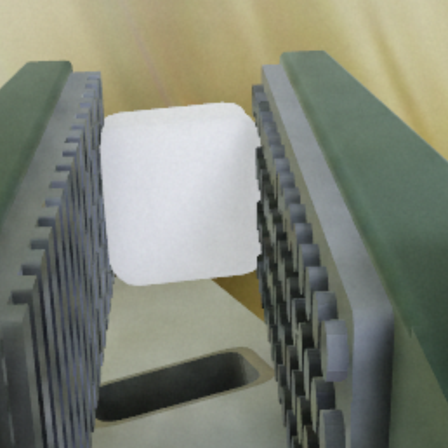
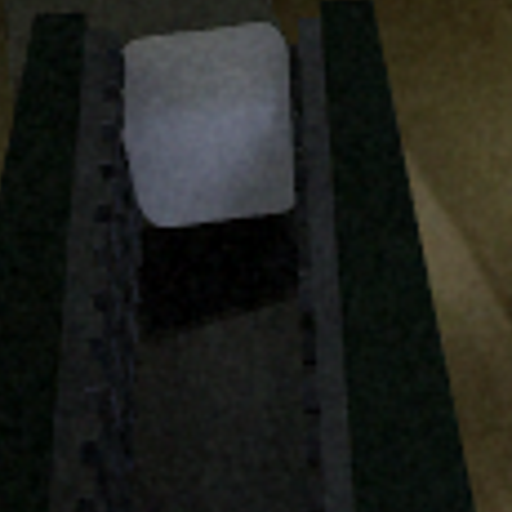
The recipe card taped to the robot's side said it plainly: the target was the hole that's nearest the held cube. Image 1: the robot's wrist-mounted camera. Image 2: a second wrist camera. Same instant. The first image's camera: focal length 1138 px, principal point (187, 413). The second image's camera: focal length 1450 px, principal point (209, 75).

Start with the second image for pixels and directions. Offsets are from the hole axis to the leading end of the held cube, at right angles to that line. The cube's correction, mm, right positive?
-4 mm
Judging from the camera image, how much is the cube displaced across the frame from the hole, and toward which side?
4 mm toward the right
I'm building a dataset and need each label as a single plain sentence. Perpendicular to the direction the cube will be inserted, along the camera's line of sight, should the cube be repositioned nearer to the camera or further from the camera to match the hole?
It should be repositioned further from the camera.
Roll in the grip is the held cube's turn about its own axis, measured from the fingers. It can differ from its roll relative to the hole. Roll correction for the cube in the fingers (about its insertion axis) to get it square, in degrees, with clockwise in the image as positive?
5.6°
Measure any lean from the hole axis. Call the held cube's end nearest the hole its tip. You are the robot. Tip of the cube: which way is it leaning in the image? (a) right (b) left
b
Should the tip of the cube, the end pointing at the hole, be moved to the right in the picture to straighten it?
Yes
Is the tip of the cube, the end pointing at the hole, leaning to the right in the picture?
No
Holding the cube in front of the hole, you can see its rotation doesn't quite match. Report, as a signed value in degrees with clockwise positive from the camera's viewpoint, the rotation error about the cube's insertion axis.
+5.3 degrees
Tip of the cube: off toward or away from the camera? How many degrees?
Away, 7.7°
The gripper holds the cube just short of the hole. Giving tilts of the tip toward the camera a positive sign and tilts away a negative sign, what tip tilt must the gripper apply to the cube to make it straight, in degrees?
+7.7°
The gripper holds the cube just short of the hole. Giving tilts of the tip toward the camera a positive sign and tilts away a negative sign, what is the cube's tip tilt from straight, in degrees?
-7.7°
